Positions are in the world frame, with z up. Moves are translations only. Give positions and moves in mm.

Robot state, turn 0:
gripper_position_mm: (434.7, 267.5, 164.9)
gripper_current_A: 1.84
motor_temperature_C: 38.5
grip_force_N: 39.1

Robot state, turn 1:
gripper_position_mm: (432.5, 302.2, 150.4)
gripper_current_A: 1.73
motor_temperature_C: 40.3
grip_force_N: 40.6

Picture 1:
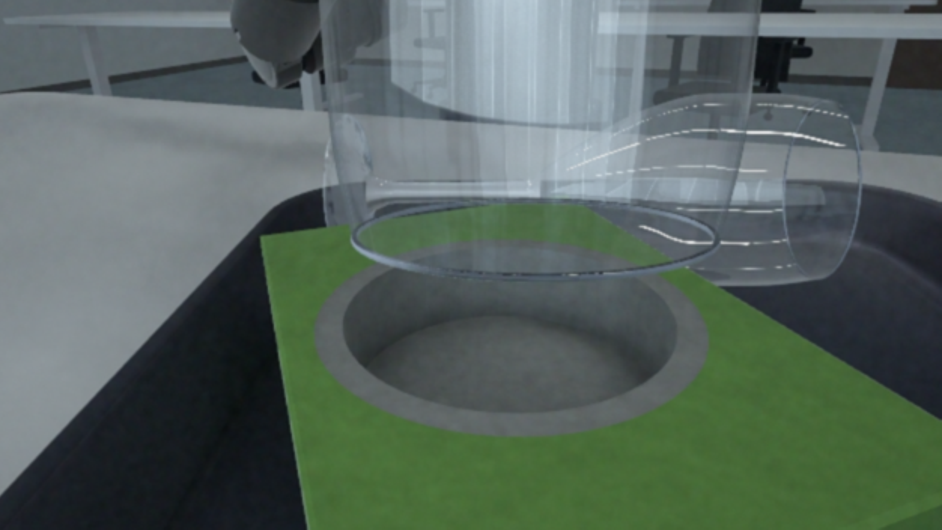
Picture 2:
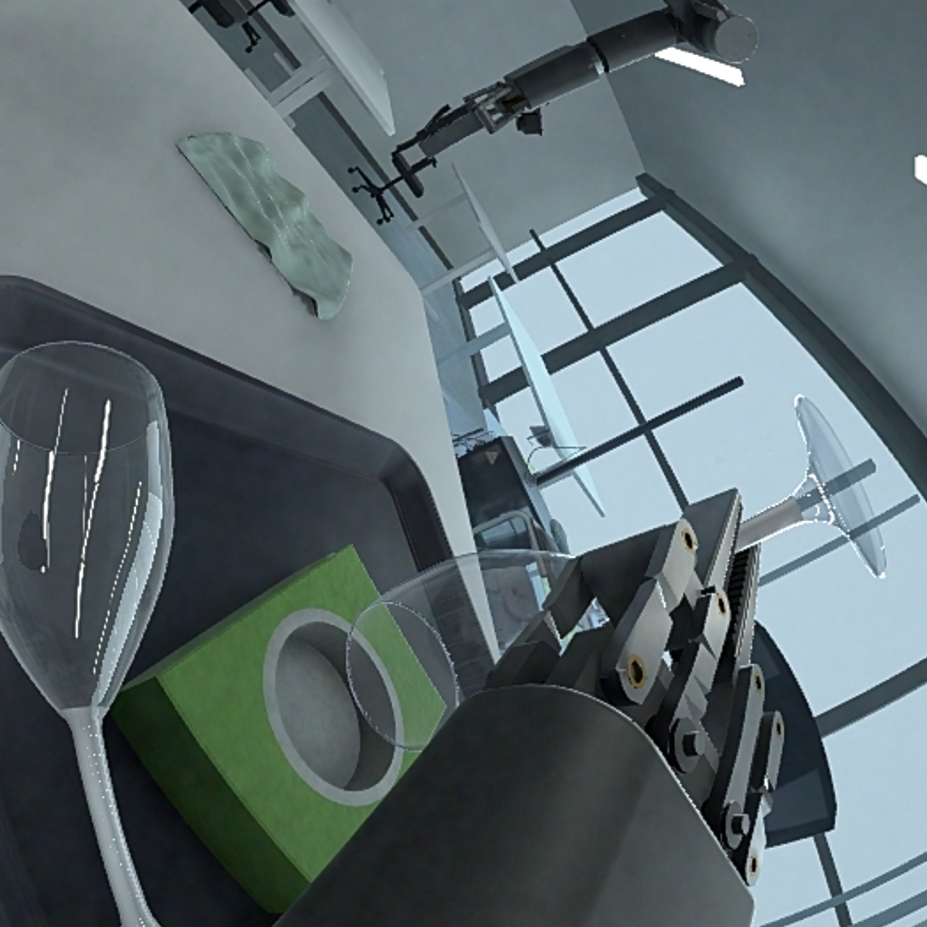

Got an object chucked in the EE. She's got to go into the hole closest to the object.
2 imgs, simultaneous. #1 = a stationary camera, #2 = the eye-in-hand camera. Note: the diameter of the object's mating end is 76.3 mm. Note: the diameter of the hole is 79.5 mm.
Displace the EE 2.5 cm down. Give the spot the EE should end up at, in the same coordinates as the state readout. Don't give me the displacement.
(432.5, 302.2, 125.4)

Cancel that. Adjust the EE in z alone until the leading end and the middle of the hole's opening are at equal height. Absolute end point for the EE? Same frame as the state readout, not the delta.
(432.5, 302.2, 123.3)

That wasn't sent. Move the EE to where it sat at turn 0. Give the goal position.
(434.7, 267.5, 164.9)
